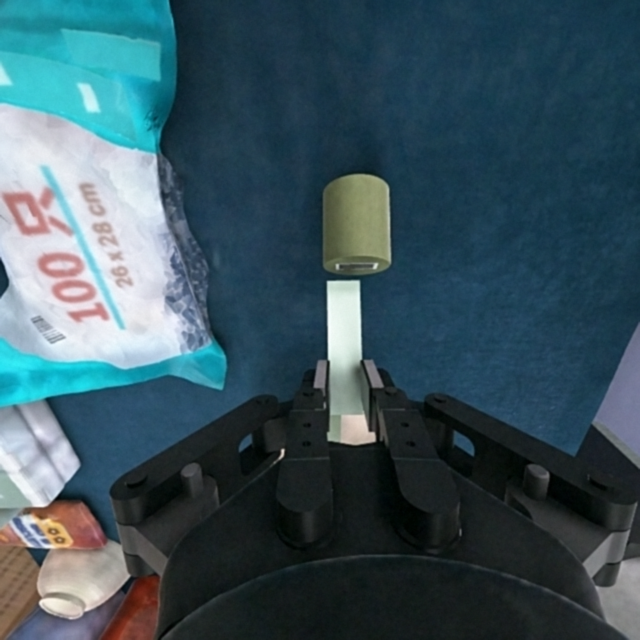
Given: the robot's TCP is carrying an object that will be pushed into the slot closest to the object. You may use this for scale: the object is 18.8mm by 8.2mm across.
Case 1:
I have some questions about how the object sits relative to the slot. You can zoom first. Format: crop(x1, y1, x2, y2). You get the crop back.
crop(250, 220, 410, 380)
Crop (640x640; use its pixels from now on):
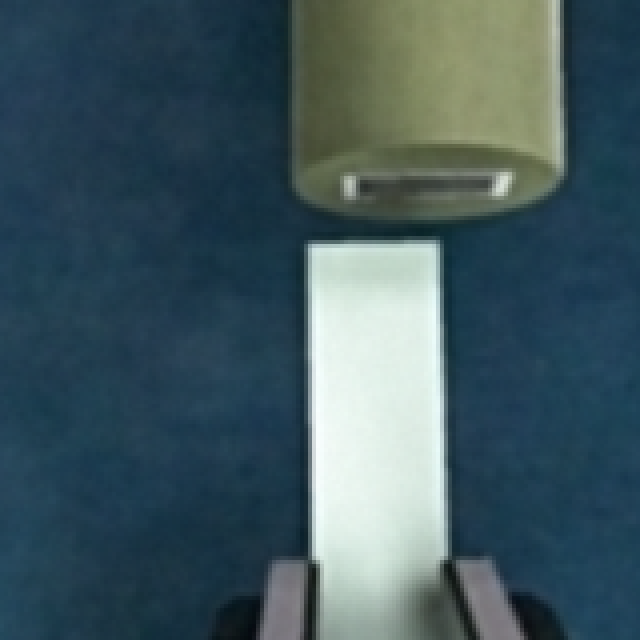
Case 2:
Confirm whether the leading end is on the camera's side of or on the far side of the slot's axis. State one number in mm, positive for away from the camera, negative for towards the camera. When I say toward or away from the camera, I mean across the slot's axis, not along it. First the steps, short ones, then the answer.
Leading end at (372, 249), slot at (425, 186)
Gap along the axis ≈ 8.9 mm
Pushed straight in, it lands at (371, 192)
Its miss has a component of 4.5 px away from the camera
Scale that way ≈ 1.93 px/mm
Offset = 4.5 / 1.93 = 2.3 mm
So: +2.3
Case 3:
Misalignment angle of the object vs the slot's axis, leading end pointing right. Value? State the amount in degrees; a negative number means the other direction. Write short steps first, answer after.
Leading end at (372, 249)
50 mm back along its center line: (379, 588)
If it were straight, that would be at (374, 588)
The difference has a component of 5.2 px right
At about 6.93 px/mm, that's 5.2 / 6.93 = 0.8 mm
Its back end leans asin(0.8 / 50) = 1° that way, so its leading end points left
So: -1
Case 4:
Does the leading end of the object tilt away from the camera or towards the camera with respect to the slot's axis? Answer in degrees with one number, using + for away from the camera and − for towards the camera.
0
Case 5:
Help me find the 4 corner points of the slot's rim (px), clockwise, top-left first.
(356, 177), (499, 174), (492, 194), (356, 196)
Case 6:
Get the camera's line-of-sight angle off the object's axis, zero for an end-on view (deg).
76°
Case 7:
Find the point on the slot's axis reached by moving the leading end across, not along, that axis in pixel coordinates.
(426, 244)
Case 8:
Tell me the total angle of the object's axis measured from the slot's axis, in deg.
1°
